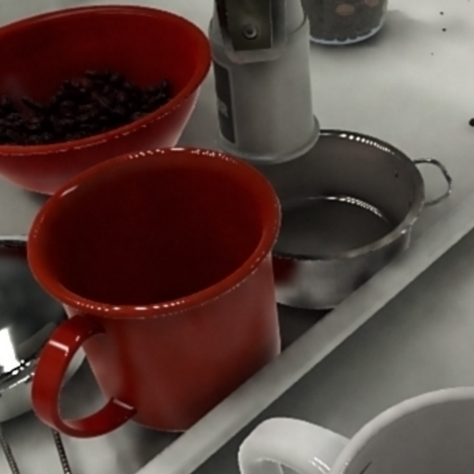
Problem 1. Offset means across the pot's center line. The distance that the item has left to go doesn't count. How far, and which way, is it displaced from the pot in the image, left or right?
21 mm left
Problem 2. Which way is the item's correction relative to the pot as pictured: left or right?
Right
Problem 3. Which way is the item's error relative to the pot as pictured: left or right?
Left
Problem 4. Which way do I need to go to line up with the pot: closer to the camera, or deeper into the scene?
Closer to the camera.
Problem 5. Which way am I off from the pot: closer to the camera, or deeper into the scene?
Deeper into the scene.
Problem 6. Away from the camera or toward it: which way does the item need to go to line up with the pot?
toward
